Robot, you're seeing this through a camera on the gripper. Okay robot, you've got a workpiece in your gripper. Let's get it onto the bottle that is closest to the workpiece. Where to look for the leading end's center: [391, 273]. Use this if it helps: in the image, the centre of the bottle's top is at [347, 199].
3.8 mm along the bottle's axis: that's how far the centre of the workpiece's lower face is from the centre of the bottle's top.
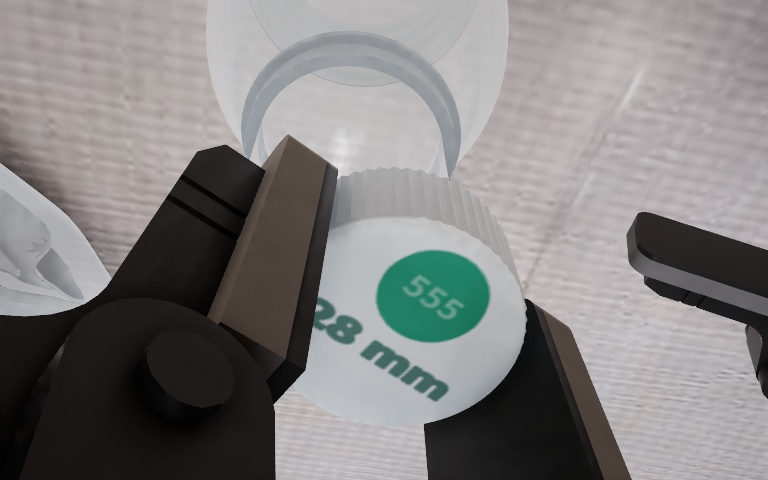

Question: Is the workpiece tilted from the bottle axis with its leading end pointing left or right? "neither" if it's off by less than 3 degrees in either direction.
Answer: neither
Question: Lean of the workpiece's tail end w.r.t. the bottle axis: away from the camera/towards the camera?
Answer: towards
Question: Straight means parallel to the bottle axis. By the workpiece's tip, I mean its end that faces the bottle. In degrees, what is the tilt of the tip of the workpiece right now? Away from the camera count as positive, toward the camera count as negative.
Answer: +7°
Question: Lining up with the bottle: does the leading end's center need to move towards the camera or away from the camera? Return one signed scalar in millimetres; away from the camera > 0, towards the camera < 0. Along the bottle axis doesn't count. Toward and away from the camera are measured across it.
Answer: -8.7
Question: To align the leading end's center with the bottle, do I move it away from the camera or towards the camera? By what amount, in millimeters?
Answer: towards, 8.7 mm
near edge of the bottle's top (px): [349, 104]
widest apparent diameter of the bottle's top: 206 px
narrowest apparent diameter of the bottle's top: 171 px
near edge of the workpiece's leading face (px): [399, 165]
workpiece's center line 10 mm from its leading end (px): [391, 321]
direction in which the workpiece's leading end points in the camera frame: [0.01, -0.51, 0.86]
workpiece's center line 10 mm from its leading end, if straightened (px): [391, 328]
